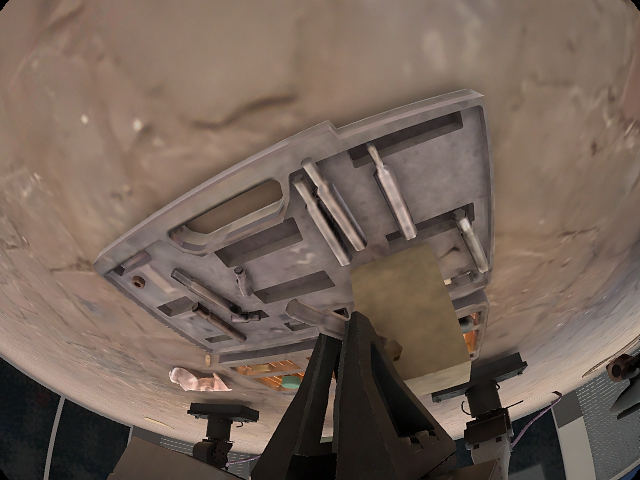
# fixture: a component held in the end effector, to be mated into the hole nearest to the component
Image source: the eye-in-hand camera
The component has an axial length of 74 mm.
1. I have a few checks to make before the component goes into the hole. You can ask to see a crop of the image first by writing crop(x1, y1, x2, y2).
crop(330, 290, 430, 390)
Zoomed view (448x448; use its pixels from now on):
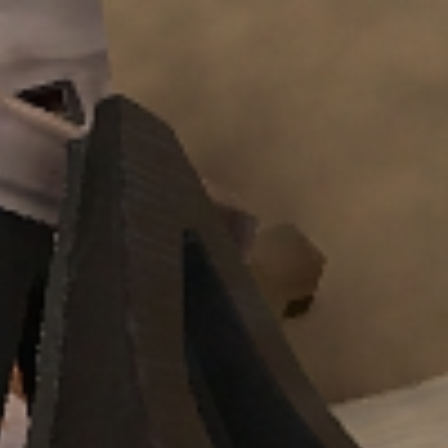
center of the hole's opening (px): [271, 274]
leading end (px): [225, 235]
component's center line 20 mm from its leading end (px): [148, 207]
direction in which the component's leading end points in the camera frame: [0.64, 0.46, 0.62]
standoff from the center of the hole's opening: 3.5 mm
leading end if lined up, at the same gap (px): [264, 265]
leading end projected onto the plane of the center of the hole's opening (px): [232, 244]
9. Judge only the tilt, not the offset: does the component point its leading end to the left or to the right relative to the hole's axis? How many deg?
13° right
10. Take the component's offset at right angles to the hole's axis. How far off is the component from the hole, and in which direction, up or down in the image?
5.6 mm up
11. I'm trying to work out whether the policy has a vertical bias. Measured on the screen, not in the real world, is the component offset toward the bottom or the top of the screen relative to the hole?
Top
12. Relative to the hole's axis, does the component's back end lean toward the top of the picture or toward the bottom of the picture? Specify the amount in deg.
7° down
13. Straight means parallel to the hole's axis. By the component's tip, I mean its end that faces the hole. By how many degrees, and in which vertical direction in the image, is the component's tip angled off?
7° up
